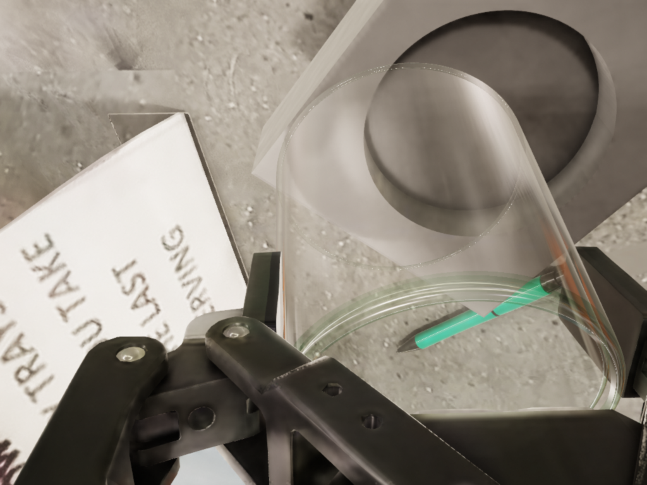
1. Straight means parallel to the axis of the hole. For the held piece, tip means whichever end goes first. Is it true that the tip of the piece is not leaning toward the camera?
No
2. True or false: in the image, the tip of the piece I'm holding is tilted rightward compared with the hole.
False
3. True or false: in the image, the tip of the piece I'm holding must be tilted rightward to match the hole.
True
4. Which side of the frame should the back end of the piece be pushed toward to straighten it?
Left
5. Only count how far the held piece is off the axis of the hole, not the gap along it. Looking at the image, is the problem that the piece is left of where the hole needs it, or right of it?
It's left of it.
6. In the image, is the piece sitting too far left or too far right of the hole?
Left
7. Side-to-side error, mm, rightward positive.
-31.2 mm
